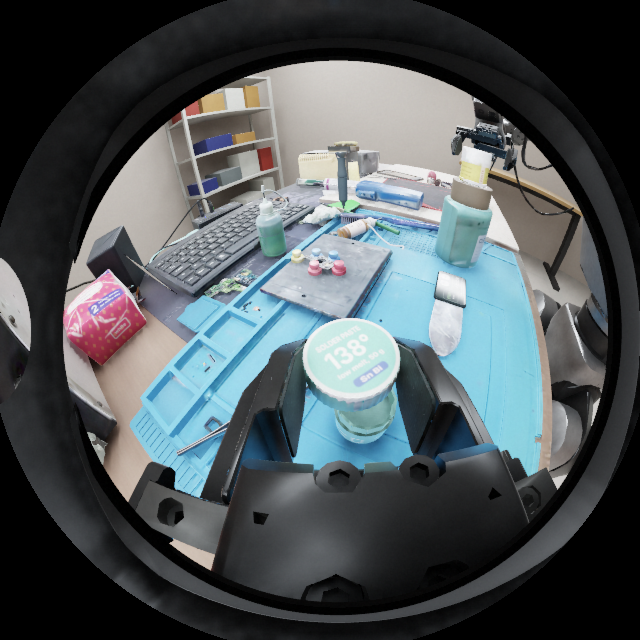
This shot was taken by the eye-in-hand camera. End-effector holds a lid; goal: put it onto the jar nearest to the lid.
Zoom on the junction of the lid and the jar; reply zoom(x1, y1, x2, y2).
zoom(250, 270, 440, 460)
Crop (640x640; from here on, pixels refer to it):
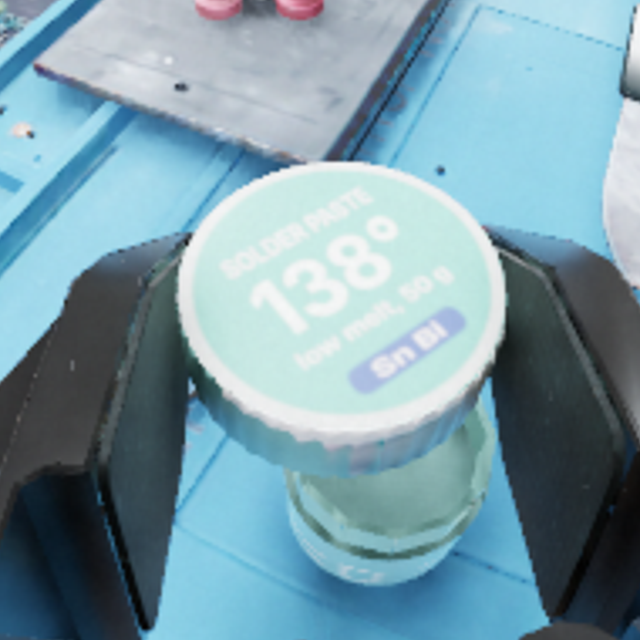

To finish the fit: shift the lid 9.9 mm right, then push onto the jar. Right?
Yes. It's already straight, so go ahead.

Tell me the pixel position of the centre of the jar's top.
(394, 439)

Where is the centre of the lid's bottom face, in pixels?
(338, 336)

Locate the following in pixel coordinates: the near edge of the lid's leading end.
(309, 477)

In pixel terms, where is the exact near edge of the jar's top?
(377, 537)

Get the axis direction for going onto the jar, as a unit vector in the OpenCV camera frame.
[0.07, 0.69, 0.72]

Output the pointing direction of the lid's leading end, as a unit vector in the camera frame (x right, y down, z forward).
[0.06, 0.70, 0.71]

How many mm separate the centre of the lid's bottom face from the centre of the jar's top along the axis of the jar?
29.2 mm

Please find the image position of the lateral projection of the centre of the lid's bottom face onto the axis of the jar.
(418, 345)

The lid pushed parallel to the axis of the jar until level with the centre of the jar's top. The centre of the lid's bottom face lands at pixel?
(330, 431)
